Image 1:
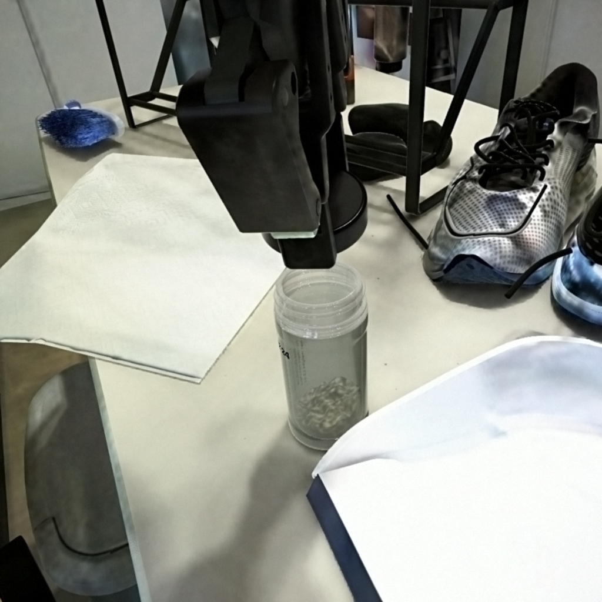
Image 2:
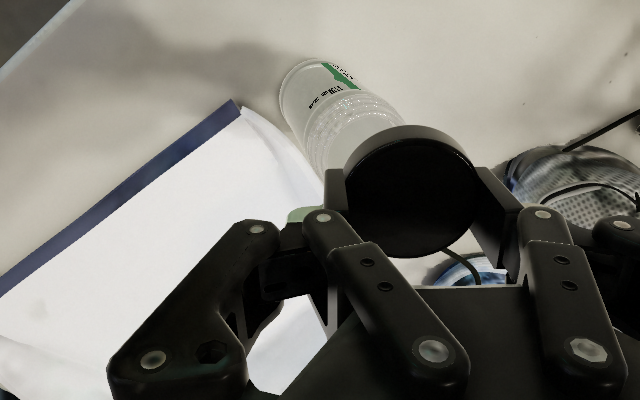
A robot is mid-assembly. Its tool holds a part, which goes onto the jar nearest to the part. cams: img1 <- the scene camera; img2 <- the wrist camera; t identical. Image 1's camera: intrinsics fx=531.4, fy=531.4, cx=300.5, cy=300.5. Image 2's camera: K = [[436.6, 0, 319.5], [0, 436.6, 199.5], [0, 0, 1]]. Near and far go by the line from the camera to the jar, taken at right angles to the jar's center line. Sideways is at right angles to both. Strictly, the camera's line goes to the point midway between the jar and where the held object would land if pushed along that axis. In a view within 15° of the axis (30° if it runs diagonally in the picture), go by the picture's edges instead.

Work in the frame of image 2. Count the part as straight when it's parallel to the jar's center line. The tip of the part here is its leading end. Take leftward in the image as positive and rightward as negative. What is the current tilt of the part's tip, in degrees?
-13°
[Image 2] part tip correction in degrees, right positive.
-13
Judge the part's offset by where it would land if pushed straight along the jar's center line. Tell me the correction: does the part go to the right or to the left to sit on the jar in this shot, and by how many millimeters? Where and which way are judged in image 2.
To the left, 3.5 millimeters
